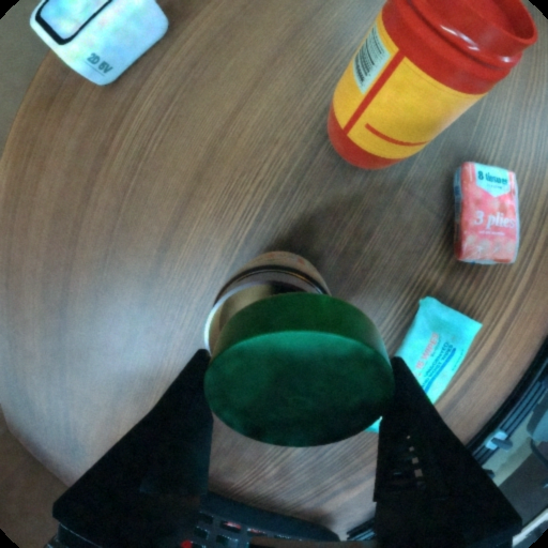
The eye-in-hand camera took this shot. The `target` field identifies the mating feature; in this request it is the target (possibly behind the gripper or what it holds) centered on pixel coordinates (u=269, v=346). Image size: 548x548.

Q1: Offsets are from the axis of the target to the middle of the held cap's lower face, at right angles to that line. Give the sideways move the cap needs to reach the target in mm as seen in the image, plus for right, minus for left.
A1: -13.2 mm
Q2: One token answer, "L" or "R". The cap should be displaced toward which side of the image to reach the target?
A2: L
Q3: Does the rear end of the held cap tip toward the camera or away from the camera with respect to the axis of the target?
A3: Away
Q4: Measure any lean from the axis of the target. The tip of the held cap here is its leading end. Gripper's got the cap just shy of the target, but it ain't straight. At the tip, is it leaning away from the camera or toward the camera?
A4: Toward
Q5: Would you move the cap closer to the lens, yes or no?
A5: Yes
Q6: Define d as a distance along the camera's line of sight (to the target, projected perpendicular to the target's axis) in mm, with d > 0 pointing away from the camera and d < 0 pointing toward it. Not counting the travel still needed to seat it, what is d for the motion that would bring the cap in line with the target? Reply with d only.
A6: -1.5
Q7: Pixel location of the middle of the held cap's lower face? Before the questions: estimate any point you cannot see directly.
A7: (299, 365)
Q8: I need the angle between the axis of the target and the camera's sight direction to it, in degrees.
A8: 27.8 deg
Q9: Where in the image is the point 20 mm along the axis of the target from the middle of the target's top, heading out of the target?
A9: (264, 370)
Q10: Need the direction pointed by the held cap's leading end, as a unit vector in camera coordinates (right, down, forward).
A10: [0.09, -0.42, 0.90]
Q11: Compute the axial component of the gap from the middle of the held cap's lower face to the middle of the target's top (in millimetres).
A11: 11.9 mm
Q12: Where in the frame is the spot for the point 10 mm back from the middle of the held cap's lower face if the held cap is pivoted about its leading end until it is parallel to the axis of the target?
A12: (299, 380)
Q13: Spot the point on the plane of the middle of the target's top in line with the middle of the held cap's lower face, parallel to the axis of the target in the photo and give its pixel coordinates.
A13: (299, 351)
